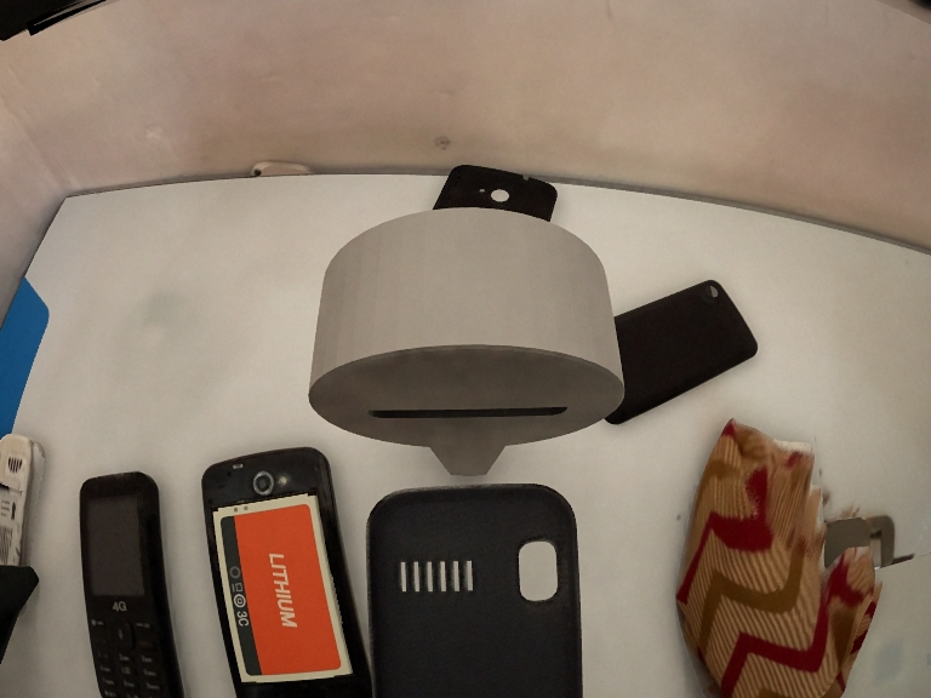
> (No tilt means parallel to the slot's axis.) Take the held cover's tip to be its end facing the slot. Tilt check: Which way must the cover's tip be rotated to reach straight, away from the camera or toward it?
The tip must be rotated 5° away from the camera.
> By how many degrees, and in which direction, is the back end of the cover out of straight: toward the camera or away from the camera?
5°, away from the camera
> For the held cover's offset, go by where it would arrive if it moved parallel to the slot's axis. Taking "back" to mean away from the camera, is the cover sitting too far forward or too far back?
too far forward
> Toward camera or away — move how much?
2.2 mm away from the camera.
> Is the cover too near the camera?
Yes
